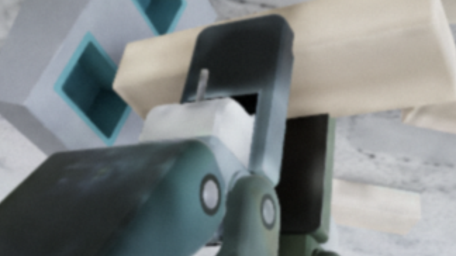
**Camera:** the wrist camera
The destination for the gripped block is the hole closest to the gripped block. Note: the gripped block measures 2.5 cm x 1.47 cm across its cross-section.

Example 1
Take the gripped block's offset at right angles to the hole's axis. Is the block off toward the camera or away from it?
toward
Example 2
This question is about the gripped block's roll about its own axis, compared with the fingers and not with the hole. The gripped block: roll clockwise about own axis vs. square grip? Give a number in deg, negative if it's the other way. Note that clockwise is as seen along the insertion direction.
2
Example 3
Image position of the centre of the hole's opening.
(99, 91)
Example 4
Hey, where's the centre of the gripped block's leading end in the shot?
(144, 93)
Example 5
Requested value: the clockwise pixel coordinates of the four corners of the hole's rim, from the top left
(90, 39), (133, 94), (109, 140), (60, 88)
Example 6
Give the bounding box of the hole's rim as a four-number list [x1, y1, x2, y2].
[60, 39, 133, 140]
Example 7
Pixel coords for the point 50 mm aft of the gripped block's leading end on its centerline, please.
(327, 59)
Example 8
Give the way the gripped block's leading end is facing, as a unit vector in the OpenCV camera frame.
[-0.87, 0.18, 0.47]
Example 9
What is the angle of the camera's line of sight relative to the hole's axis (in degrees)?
49°
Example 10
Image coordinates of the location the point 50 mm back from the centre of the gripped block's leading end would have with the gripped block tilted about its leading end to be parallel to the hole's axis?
(326, 123)
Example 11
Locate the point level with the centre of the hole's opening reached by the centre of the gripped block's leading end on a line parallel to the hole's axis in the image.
(92, 84)
